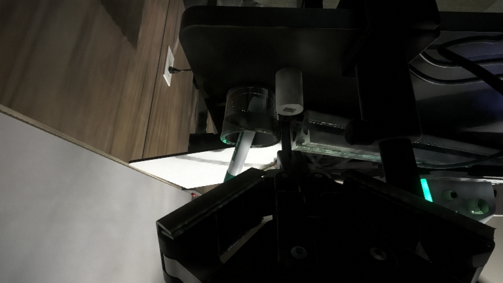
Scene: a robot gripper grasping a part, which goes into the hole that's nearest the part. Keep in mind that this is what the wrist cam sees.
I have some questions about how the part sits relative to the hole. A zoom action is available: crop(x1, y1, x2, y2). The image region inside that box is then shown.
crop(230, 90, 330, 190)
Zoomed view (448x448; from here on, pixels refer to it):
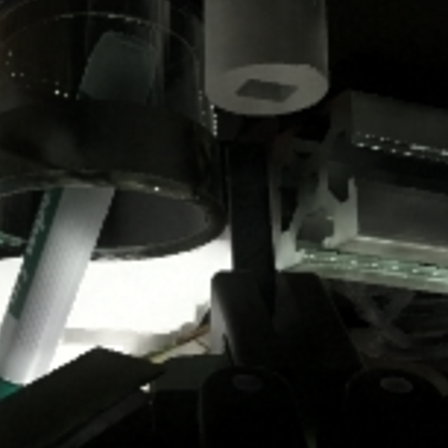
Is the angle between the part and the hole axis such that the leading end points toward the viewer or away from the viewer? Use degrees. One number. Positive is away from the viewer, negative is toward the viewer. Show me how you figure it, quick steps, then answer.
If it were straight, the part would be seen about 68° from end-on
It's seen about 55° from end-on
Its tail end leans 68 - 55 = 13° toward the viewer, so its leading end points away from the viewer
Answer: 13
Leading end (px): [245, 147]
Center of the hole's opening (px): [266, 90]
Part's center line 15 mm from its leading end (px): [249, 213]
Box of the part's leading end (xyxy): [225, 141, 266, 153]
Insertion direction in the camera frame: [0.03, -0.96, 0.29]
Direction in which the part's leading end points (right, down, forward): [0.03, -0.86, 0.50]
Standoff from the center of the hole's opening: 13.7 mm
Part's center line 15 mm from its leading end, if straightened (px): [247, 220]
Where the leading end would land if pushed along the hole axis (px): [244, 83]
